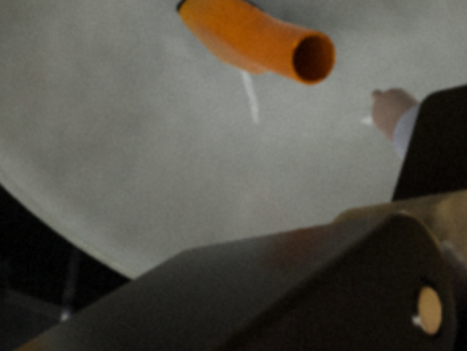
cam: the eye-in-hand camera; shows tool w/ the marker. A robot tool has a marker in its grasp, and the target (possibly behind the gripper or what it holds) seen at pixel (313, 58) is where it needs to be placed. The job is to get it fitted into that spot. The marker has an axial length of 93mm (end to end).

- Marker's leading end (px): (374, 93)
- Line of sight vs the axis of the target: 32.0°
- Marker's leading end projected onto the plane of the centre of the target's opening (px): (316, 72)

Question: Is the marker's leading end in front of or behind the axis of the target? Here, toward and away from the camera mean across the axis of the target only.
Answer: Behind

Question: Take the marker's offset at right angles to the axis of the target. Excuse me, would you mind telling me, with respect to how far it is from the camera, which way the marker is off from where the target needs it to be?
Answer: Too far from the camera
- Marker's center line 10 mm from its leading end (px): (399, 116)

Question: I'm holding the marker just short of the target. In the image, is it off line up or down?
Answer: down

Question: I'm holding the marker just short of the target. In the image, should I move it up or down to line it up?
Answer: up
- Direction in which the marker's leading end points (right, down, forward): [-0.39, -0.43, 0.81]
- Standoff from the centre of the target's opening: 20 mm

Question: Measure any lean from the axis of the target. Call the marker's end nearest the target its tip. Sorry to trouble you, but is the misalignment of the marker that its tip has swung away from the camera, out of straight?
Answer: Yes

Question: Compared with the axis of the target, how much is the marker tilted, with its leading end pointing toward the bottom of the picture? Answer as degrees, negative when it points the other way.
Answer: -12.7
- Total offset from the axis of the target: 3 mm
